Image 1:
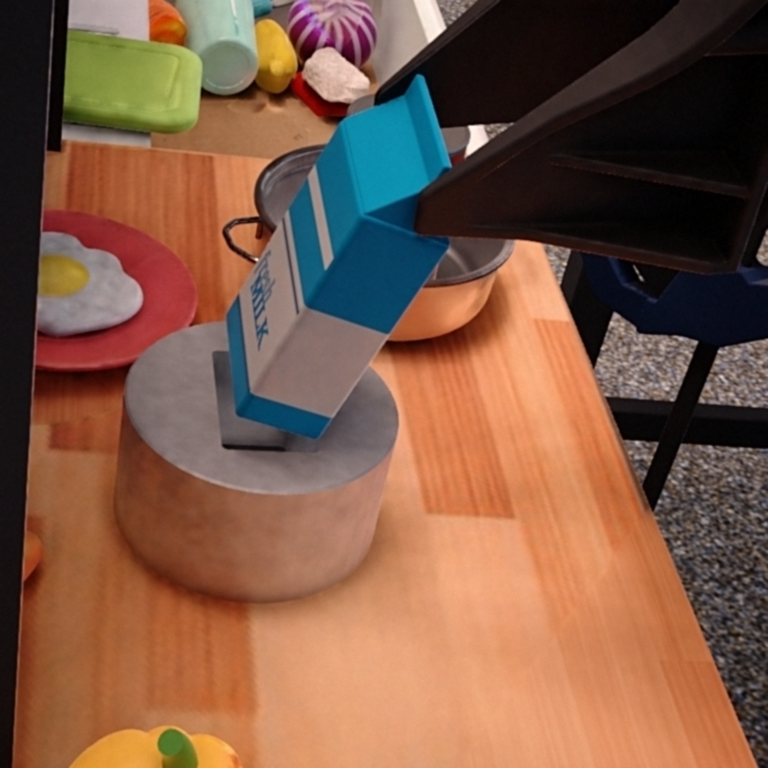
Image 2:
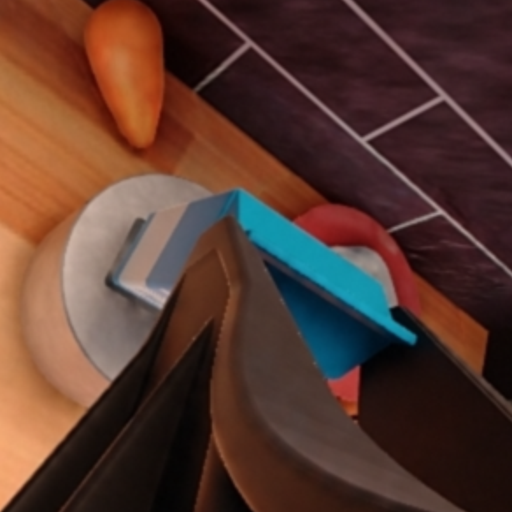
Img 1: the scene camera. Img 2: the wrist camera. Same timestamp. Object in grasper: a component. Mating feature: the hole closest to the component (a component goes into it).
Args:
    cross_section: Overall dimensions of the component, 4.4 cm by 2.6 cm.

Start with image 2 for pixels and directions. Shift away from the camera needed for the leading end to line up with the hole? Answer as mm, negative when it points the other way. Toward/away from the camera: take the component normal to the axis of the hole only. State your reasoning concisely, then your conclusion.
Image 2: leading end at (187, 279), hole at (176, 283)
Image 1: leading end at (269, 377), hole at (263, 399)
Let g be the gap along the axis, d the offset away from image 2's camera, and s the offset downward in image 2
s ≈ 0.1 mm
In image 2 it looks 4.0 mm out along the axis: 0.52 g + 0.85 d = 4.0
In image 1 it looks 6.6 mm out along the axis: 0.79 g + 0.28 d + 0.54 s = 6.6
Solving: g = 8.5 mm, d = -0.5 mm
Answer: 0.5

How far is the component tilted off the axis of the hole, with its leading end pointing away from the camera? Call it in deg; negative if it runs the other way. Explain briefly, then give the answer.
Leading end at (187, 279)
50 mm back along its center line: (247, 283)
If it were straight, that would be at (280, 239)
The difference has a component of 41.5 px closer to the camera
At about 2.94 px/mm, that's 41.5 / 2.94 = 14.1 mm
Its back end leans asin(14.1 / 50) = 16° that way, so its leading end points farther from the camera
Answer: 16

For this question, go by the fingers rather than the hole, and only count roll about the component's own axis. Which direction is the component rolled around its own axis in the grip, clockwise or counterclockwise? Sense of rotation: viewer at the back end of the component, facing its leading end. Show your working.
Across its leading end, its midline runs from (168, 314) to (206, 245)
Square in the fingers, that would run from (171, 316) to (203, 243)
So it's rolled about 5° clockwise
Answer: clockwise

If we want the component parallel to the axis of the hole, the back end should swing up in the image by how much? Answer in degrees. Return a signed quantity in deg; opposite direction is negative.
8
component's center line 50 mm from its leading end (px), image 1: (352, 248)
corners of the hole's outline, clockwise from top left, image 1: (211, 350), (302, 355), (320, 453), (221, 449)
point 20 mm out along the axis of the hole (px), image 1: (273, 344)
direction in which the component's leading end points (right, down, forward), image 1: [-0.48, 0.69, 0.54]
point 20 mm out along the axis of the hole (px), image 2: (207, 270)
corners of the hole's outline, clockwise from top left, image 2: (137, 215), (240, 283), (214, 351), (102, 283)
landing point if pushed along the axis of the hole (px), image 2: (175, 284)
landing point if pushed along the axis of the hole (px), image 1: (265, 400)
